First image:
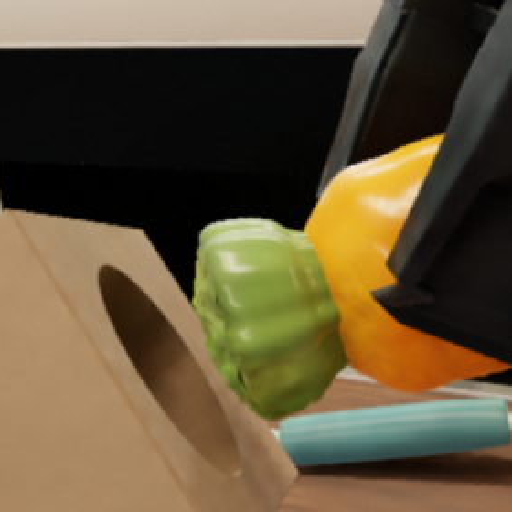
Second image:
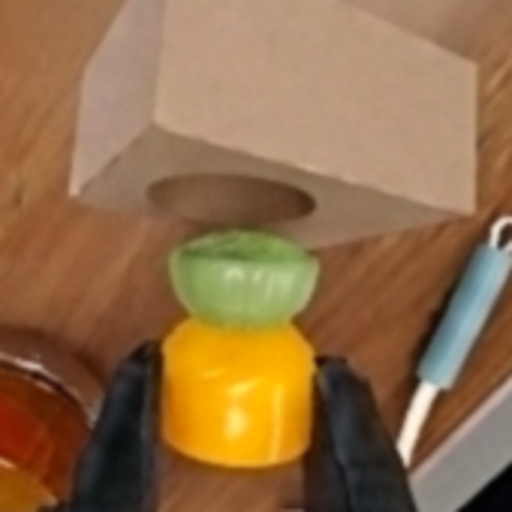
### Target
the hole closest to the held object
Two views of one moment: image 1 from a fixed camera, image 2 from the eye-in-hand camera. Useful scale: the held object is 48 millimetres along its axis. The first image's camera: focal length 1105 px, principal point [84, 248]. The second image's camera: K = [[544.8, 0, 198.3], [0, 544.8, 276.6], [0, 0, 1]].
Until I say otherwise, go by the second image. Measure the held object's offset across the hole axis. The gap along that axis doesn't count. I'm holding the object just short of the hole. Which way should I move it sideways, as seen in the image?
Left.
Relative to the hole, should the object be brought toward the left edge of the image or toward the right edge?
It should be brought toward the left edge.
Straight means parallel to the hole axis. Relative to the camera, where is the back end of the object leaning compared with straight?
Away from the camera
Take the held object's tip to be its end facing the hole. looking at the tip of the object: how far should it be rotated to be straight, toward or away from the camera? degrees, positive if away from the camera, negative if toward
+20°
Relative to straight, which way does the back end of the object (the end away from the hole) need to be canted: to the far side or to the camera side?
Camera side
